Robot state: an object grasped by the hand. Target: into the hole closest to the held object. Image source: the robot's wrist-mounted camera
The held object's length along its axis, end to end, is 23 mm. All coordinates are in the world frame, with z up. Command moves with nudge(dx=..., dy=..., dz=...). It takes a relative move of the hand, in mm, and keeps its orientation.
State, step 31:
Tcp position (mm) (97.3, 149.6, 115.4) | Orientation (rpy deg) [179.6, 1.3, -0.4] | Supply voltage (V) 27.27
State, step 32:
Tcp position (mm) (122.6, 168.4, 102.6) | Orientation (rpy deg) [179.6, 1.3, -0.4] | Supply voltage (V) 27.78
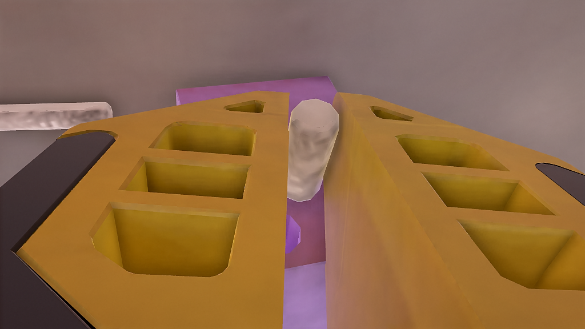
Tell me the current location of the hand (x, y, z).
(122.6, 168.4, 102.6)

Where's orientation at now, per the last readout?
[179.6, 1.3, -0.4]
